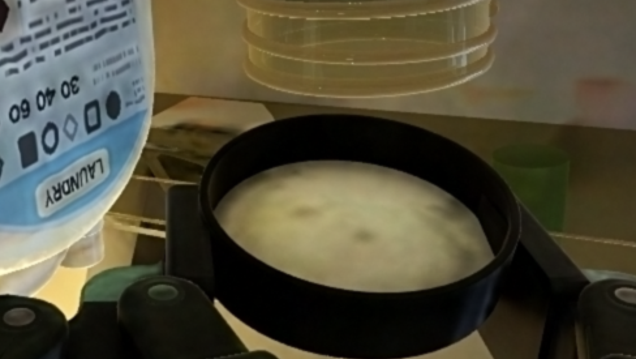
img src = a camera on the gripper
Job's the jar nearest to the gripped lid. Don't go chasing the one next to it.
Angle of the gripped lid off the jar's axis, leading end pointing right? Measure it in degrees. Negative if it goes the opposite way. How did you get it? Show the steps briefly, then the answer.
Leading end at (358, 193)
10 mm back along its center line: (349, 241)
If it were straight, that would be at (358, 249)
The difference has a component of 9.4 px left
At about 6.1 px/mm, that's 9.4 / 6.1 = 1.5 mm
Its rear end leans asin(1.5 / 10) = 9° that way, so its leading end points right
=> +9

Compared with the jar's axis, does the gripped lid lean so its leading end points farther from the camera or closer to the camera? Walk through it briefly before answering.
Leading end at (358, 193)
10 mm back along its center line: (349, 241)
If it were straight, that would be at (358, 249)
The difference has a component of 5.6 px farther from the camera
At about 2.57 px/mm, that's 5.6 / 2.57 = 2.2 mm
Its rear end leans asin(2.2 / 10) = 13° that way, so its leading end points closer to the camera
=> closer

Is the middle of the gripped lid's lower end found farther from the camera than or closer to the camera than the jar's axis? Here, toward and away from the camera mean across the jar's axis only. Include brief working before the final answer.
Leading end at (358, 193), jar at (365, 65)
Gap along the axis ≈ 13.6 mm
Pushed straight on, it lands at (357, 111)
Its miss has a component of 45.5 px closer to the camera
Scale that way ≈ 1.66 px/mm
Offset = 45.5 / 1.66 = 27.4 mm
=> closer

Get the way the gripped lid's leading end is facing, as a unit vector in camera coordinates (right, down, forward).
[0.03, -0.77, -0.63]

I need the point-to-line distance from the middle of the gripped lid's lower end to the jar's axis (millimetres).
27.4 mm
